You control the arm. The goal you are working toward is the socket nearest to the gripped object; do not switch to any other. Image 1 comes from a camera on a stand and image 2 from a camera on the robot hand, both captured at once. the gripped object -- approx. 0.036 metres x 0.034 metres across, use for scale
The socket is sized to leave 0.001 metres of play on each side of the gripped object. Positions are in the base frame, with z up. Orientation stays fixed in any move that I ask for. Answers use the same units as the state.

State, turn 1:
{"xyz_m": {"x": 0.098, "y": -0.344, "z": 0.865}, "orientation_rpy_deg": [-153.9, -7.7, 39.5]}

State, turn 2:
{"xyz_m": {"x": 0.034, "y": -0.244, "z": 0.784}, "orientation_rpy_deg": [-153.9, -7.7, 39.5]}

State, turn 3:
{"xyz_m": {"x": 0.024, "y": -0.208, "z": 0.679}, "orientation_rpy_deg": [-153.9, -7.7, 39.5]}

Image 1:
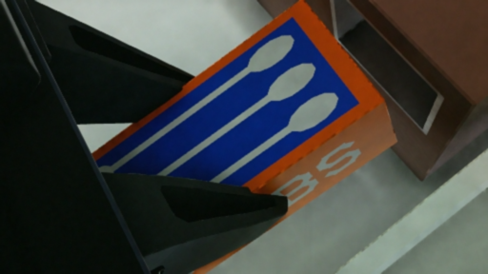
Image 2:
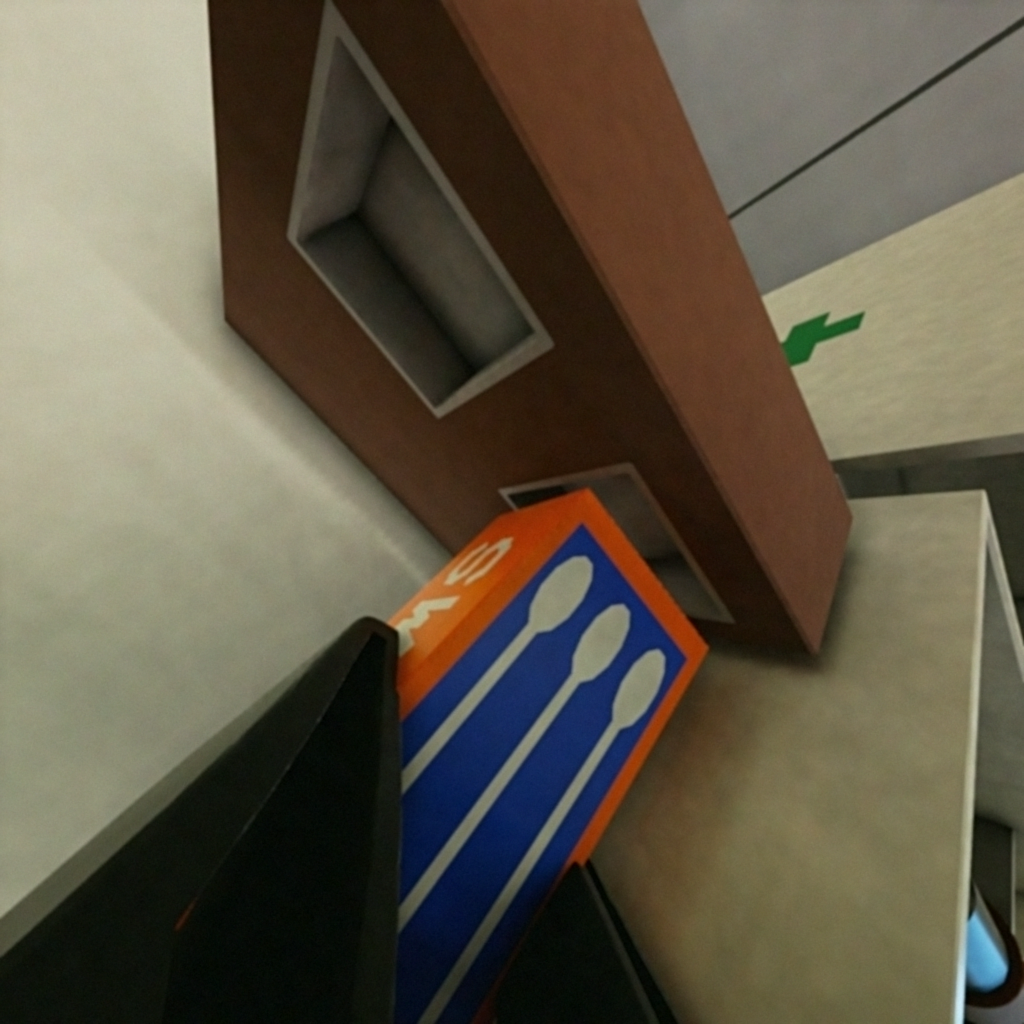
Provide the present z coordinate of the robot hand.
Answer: 0.679 m

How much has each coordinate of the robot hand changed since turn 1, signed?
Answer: {"x": -0.074, "y": 0.136, "z": -0.186}
